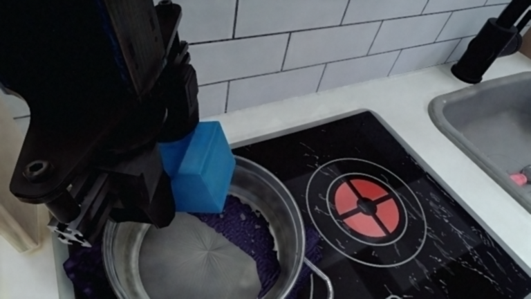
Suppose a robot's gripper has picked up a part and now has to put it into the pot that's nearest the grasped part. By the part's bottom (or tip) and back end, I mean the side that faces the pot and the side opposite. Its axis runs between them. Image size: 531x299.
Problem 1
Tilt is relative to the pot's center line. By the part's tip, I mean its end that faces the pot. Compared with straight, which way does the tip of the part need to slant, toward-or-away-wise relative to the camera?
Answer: Away from the camera
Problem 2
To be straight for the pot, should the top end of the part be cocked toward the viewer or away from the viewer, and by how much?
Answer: Toward the viewer, 6.2°
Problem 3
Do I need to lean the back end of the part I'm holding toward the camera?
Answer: Yes.
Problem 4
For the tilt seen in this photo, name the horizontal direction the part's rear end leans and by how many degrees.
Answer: Left, 20.0°
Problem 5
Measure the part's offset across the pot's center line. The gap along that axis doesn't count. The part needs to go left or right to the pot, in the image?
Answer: Right
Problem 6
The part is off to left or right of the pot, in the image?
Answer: Left
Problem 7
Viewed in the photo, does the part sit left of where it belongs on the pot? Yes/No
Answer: Yes
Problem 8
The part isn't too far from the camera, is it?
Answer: Yes, it is.
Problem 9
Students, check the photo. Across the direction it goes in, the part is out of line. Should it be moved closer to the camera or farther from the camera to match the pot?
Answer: Closer
